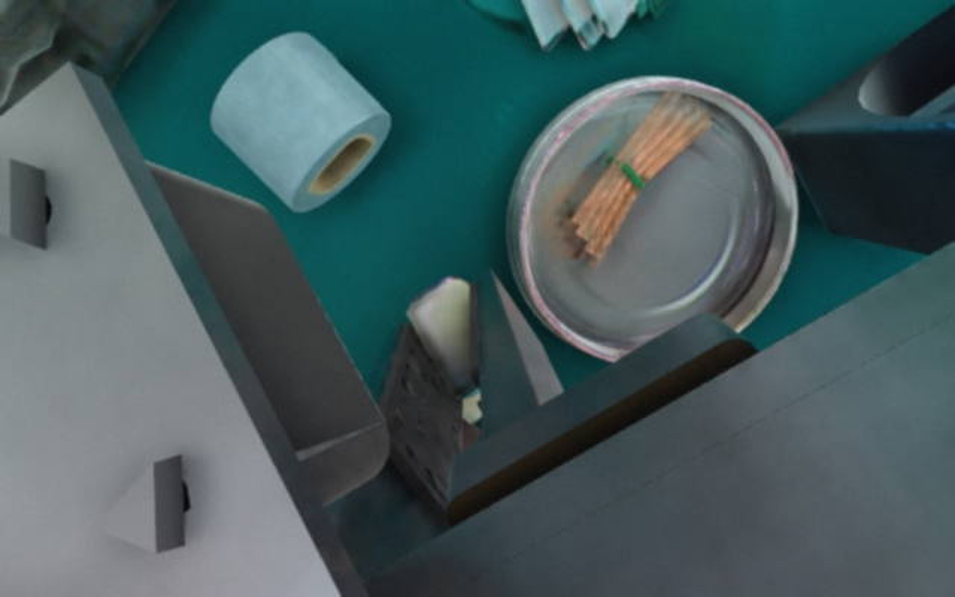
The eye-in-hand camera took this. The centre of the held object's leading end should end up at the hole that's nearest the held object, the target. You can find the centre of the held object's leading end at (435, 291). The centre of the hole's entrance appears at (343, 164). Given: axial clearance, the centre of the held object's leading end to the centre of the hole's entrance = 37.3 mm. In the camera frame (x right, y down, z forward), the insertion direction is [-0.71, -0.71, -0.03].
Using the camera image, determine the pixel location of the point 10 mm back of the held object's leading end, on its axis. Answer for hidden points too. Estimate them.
(455, 327)
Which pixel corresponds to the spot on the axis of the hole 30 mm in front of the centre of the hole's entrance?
(431, 253)
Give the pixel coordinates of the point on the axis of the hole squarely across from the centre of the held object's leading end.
(452, 274)
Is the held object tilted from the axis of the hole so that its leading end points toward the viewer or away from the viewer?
Away
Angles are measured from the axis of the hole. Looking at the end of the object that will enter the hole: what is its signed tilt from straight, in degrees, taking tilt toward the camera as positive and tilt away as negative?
-14°
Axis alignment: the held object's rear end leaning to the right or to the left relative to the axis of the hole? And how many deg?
14 deg left
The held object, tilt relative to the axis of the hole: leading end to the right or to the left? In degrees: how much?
14 deg right
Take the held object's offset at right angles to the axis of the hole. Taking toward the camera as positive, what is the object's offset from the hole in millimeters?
2.2 mm
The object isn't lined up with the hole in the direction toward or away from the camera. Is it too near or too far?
Too near
